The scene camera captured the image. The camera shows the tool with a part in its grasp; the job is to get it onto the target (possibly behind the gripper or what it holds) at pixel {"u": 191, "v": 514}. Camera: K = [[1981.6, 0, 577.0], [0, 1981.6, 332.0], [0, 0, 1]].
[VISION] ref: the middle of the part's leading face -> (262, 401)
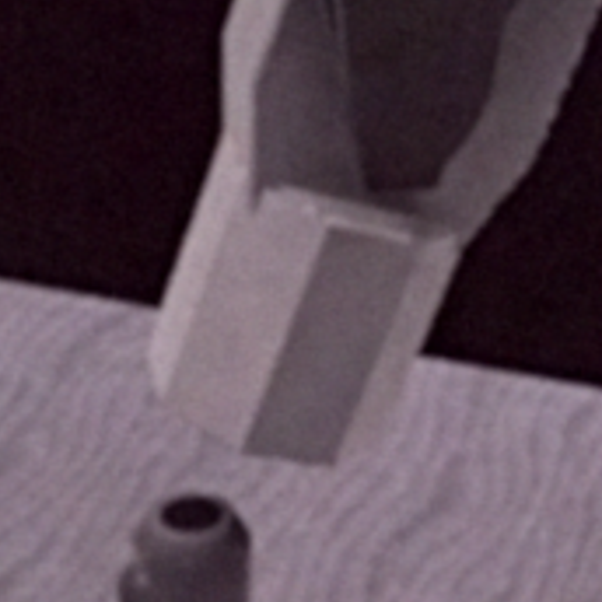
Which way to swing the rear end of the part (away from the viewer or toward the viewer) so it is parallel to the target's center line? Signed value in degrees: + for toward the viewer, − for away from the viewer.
3.7
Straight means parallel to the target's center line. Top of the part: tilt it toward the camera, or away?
Toward
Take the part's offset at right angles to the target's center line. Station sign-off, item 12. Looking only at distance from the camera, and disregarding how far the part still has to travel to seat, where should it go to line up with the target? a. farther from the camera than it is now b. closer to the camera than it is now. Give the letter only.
b
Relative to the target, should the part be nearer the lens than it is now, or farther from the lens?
Nearer
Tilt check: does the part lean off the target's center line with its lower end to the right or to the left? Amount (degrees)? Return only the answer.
left, 18.6°
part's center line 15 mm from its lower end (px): (334, 215)
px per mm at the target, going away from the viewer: 8.3
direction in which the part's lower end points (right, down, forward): [-0.38, 0.85, 0.37]
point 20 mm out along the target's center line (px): (187, 269)
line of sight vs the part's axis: 63.0°
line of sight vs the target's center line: 54.0°
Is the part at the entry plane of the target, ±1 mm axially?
no
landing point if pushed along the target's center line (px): (262, 503)
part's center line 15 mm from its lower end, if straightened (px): (263, 210)
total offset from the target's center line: 5.1 mm
